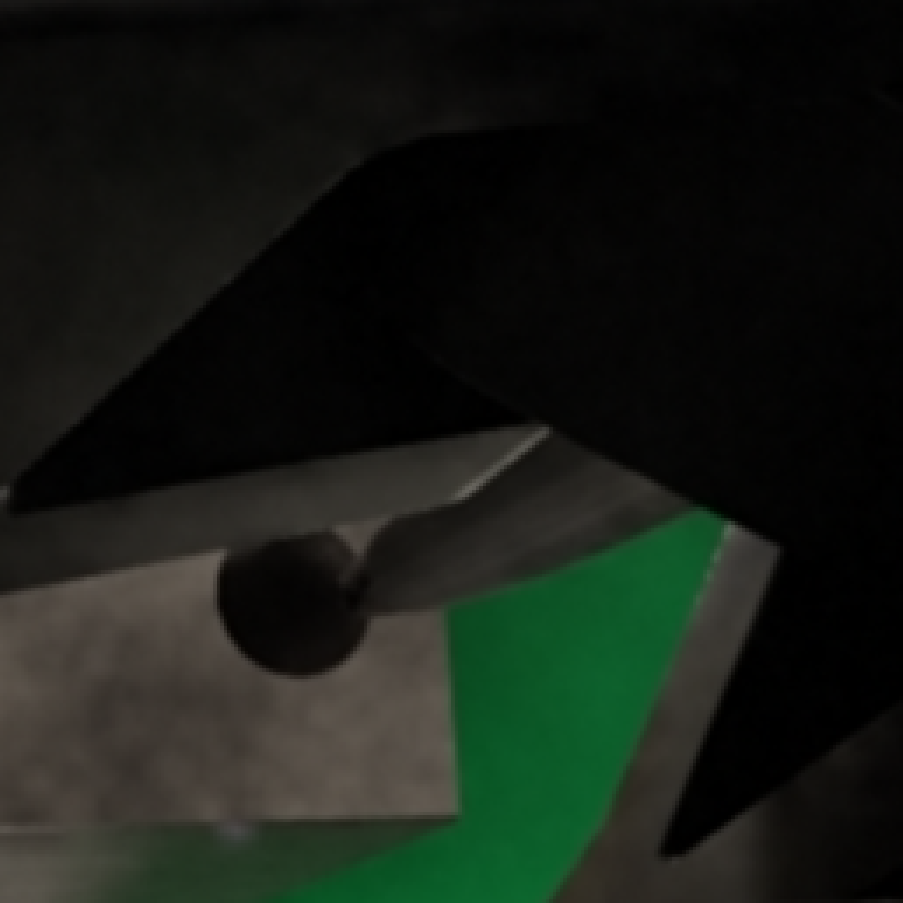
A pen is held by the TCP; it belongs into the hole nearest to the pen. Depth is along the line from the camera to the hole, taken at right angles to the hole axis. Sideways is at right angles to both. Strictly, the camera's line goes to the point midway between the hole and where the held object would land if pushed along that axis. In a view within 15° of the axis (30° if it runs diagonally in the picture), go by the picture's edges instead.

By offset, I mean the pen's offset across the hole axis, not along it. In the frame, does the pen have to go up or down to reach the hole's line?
It has to go up in the frame.
